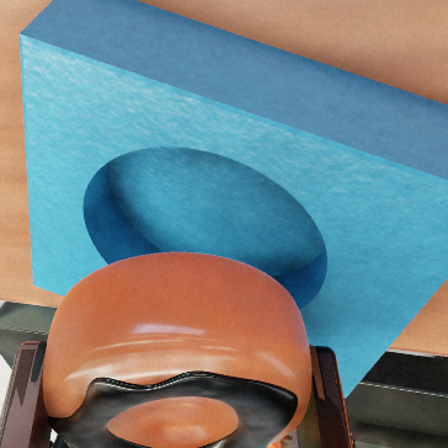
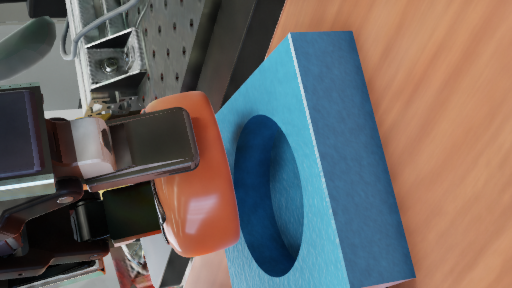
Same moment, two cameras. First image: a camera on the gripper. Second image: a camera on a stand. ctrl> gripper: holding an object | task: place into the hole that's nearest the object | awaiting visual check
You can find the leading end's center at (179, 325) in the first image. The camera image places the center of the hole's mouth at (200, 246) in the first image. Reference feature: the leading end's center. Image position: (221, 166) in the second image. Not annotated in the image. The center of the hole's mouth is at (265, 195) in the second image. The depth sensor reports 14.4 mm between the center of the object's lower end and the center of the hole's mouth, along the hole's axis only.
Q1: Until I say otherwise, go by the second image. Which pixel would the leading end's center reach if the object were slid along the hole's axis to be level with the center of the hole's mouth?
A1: (256, 162)

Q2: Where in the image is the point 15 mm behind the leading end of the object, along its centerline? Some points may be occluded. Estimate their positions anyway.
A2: (182, 175)

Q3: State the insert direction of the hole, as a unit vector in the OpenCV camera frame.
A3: [0.91, -0.08, 0.41]

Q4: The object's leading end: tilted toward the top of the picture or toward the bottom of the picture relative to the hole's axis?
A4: up

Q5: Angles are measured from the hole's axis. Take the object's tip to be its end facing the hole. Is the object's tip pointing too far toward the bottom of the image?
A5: No

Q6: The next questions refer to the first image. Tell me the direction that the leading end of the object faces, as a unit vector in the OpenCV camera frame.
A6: [-0.03, -0.72, 0.70]

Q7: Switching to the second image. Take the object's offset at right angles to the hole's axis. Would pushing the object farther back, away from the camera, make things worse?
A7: Yes

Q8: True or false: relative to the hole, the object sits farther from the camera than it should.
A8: True

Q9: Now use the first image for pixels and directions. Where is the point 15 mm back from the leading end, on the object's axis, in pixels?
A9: (178, 381)

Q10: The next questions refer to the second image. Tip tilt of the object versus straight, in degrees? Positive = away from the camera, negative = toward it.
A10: -16.1°

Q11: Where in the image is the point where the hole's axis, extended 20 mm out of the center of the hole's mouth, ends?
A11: (215, 201)

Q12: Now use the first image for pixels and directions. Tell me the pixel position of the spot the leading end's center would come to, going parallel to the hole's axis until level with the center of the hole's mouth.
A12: (196, 280)
